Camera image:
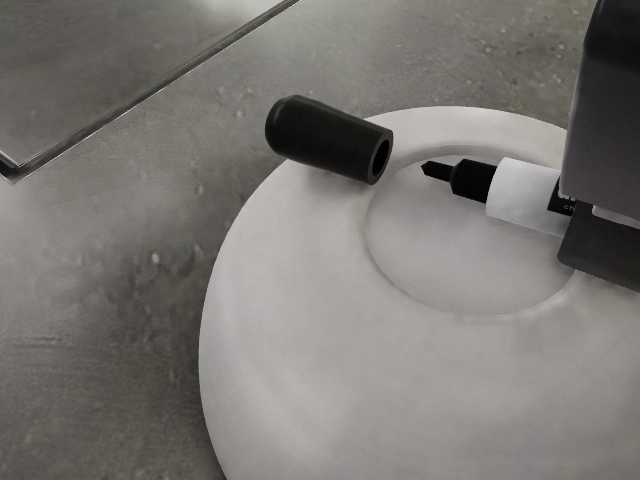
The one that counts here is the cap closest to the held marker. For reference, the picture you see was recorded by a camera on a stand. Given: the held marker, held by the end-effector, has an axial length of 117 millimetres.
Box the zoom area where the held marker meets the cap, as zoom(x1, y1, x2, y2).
zoom(310, 70, 510, 270)
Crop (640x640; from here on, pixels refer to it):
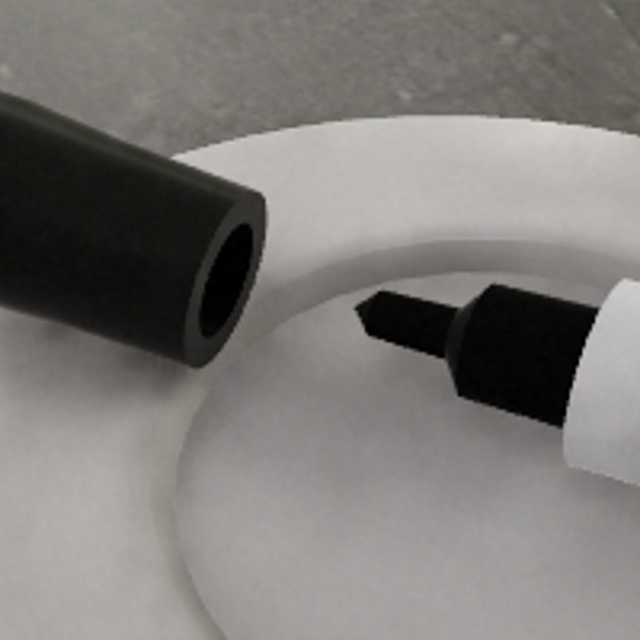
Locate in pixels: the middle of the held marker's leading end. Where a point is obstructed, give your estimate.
(353, 307)
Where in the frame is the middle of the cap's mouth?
(226, 280)
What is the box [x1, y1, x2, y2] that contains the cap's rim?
[199, 223, 253, 338]
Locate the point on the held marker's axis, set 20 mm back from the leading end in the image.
(586, 369)
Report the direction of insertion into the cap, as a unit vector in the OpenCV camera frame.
[-0.87, -0.36, 0.34]
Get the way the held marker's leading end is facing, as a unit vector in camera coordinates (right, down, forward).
[-0.85, -0.30, 0.43]
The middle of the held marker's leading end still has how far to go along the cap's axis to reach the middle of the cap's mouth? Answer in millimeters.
12.5 mm
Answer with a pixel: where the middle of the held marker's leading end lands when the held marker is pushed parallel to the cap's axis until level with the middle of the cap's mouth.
(218, 259)
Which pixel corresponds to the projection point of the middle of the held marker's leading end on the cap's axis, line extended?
(358, 327)
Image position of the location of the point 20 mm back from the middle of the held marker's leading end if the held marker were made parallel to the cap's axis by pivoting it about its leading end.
(584, 388)
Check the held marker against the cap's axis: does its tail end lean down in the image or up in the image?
Up
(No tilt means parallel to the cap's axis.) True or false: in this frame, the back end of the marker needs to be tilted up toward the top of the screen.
False
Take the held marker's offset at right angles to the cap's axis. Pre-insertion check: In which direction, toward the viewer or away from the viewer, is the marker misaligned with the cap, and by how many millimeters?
Toward the viewer, 4.1 mm
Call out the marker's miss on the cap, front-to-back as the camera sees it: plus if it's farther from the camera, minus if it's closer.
-4.1 mm
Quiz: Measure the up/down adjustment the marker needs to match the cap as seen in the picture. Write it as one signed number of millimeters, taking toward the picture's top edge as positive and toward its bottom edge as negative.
-1.5 mm
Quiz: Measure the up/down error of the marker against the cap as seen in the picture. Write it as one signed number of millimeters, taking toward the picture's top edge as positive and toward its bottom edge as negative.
+1.5 mm
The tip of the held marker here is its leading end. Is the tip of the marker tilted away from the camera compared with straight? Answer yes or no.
yes
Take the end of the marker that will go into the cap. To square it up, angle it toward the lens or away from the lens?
Toward the lens
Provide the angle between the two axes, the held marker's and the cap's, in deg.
6°
